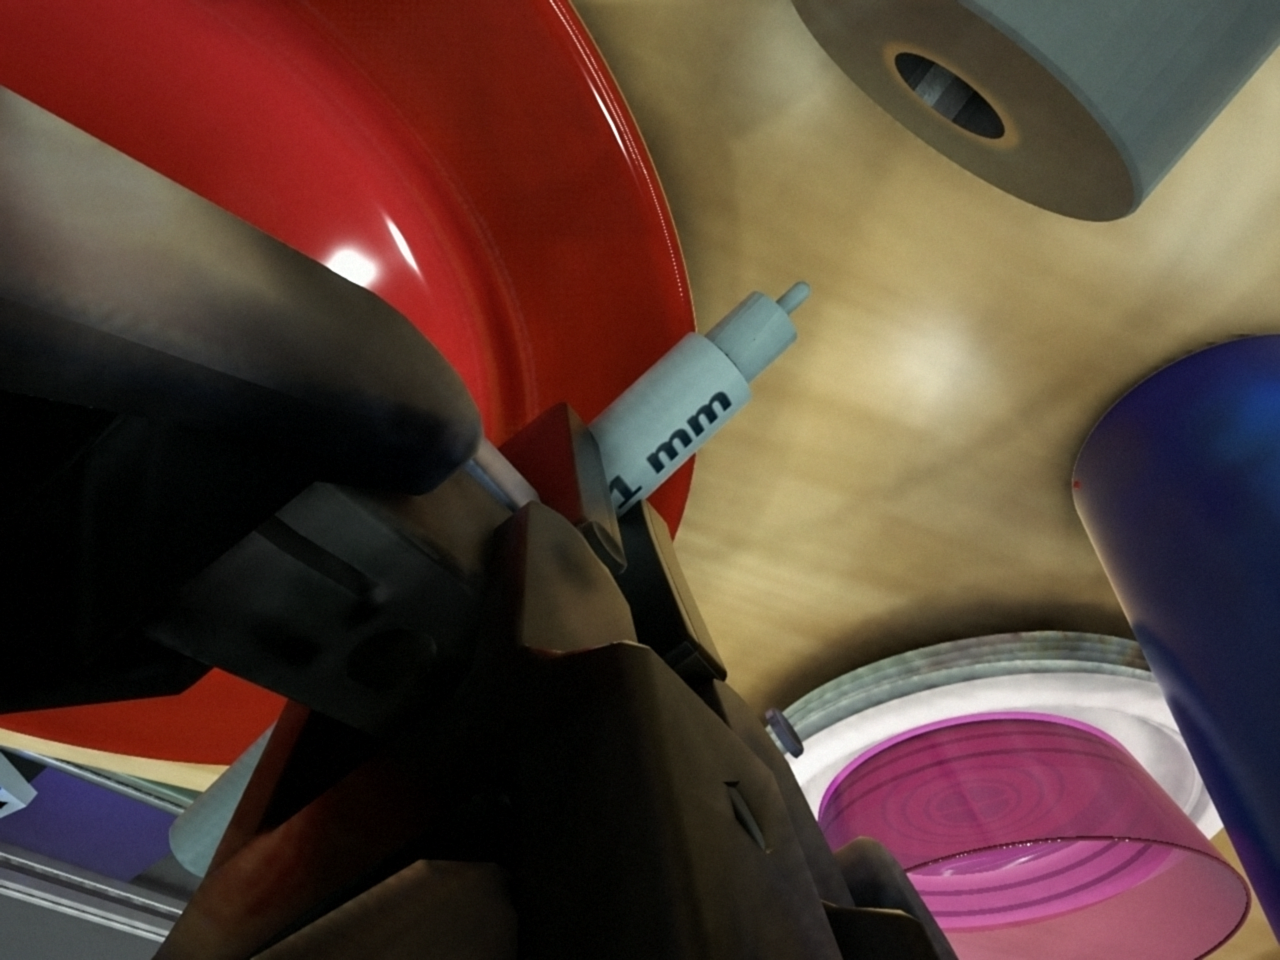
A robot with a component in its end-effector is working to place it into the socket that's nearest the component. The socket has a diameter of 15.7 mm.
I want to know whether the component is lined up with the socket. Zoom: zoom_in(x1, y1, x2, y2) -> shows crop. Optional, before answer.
zoom_in(500, 0, 1090, 590)
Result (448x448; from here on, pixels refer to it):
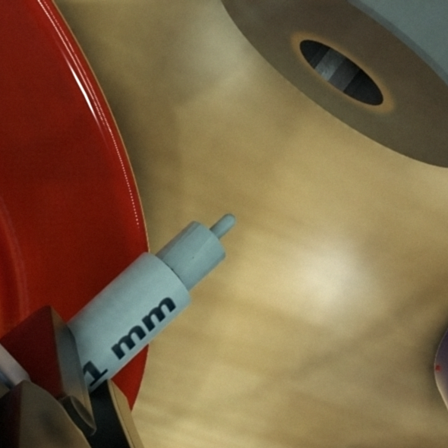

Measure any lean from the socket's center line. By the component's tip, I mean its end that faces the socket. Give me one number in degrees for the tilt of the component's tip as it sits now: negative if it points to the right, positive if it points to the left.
-9°

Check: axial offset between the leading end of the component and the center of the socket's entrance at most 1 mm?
No

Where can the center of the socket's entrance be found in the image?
(340,73)

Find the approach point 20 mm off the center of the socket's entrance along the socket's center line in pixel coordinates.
(257,182)

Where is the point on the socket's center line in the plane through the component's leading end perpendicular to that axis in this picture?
(233,214)

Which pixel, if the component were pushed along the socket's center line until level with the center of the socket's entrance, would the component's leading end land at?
(335,82)

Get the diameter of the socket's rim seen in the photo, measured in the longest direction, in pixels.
101 px

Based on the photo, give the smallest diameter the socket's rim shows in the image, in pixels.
31 px

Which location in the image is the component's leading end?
(233,216)

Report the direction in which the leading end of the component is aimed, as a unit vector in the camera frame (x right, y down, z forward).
[0.73, -0.68, 0.11]

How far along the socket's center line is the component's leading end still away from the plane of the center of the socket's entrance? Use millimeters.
26 mm

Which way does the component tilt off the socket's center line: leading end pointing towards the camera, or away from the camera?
Away

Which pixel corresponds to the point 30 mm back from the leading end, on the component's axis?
(109,330)

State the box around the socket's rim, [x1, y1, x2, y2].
[299, 40, 383, 105]

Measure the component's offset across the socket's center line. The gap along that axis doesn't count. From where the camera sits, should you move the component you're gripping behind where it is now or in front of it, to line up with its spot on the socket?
In front

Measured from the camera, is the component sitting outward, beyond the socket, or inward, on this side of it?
Outward

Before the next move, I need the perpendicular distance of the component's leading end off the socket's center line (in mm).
6 mm
